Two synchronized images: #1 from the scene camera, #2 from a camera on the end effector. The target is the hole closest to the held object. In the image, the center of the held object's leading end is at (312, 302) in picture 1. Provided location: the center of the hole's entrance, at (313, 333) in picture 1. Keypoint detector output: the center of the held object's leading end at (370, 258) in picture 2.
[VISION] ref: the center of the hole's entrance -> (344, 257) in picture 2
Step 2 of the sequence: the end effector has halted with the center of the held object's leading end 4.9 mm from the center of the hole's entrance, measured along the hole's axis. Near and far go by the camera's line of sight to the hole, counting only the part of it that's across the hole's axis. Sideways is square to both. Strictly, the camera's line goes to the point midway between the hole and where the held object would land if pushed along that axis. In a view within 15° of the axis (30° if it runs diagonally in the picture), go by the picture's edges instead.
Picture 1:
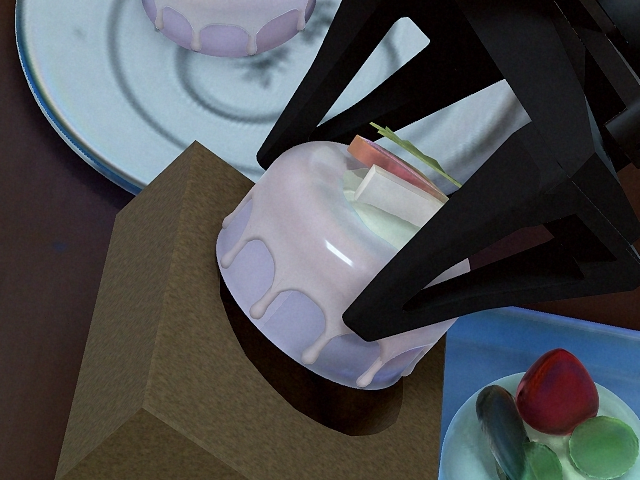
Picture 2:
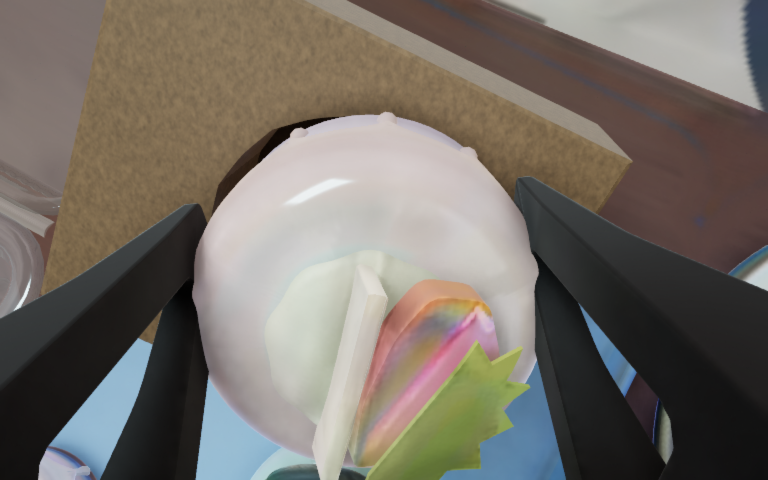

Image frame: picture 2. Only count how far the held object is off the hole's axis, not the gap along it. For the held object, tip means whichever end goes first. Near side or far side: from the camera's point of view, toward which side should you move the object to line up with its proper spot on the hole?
Far side
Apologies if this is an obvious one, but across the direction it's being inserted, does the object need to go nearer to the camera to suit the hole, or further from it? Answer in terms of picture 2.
further
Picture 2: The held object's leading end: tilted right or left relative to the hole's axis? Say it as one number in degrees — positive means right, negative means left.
-6
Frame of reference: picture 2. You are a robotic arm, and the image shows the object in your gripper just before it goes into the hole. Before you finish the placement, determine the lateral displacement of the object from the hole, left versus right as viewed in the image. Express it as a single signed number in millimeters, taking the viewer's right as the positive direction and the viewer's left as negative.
+6 mm
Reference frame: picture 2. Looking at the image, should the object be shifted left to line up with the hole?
Yes
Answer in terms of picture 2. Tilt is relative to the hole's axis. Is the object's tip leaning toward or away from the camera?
It's leaning away from the camera.
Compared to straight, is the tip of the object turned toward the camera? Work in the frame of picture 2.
No
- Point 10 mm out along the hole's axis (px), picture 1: (336, 314)
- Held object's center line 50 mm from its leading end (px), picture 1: (416, 181)
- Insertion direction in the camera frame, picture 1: [-0.65, 0.57, 0.51]
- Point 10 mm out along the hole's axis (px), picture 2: (336, 275)
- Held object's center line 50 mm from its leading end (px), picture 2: (366, 380)
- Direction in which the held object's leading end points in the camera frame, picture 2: [-0.01, -0.35, 0.94]
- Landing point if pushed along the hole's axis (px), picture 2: (373, 249)
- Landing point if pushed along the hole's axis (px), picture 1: (301, 311)
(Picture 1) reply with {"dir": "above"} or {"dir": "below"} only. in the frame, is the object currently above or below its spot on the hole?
{"dir": "above"}
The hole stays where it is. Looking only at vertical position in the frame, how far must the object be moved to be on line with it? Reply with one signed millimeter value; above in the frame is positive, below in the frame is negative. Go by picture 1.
-7 mm
